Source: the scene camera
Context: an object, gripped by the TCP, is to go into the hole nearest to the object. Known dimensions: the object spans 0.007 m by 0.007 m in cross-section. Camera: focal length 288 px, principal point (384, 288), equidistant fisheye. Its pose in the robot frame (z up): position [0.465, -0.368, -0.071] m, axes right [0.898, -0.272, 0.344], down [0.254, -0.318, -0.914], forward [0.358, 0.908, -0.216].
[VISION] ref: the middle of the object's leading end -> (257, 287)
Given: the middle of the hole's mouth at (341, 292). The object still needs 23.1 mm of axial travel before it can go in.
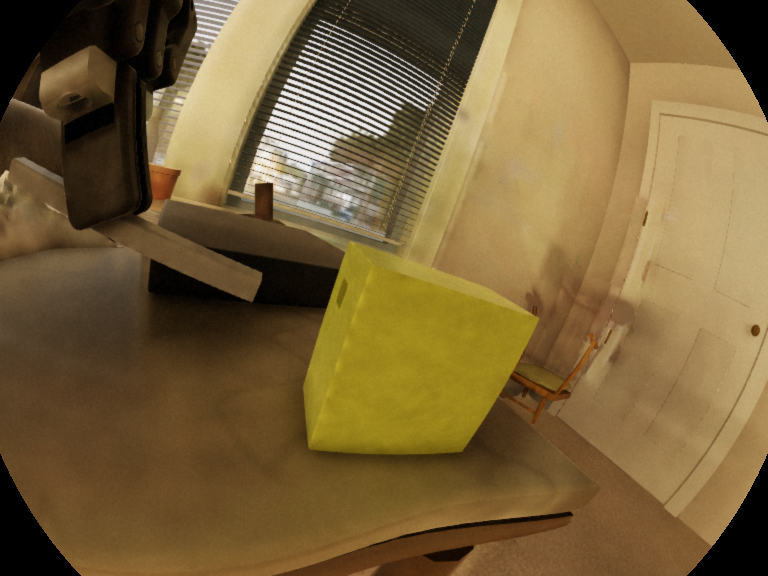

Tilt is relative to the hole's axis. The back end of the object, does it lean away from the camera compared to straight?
No
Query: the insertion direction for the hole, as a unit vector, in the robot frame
[1.00, 0.00, 0.00]
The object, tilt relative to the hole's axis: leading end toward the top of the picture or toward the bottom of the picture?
down
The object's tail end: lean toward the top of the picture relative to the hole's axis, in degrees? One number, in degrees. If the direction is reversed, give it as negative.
7
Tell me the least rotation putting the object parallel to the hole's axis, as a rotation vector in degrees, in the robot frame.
[0, -10, -7]
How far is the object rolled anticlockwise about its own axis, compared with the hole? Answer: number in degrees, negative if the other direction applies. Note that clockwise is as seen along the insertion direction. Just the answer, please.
-2
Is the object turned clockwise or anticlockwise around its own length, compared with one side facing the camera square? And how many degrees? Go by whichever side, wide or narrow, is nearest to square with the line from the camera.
clockwise, 22°
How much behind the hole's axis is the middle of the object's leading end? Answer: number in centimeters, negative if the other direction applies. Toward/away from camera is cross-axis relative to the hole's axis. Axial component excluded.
0.03
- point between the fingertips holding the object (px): (112, 217)
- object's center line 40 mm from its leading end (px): (128, 229)
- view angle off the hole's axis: 77°
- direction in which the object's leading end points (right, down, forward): [0.79, 0.37, 0.49]
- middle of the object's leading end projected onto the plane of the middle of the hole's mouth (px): (337, 308)
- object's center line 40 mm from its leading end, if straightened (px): (131, 250)
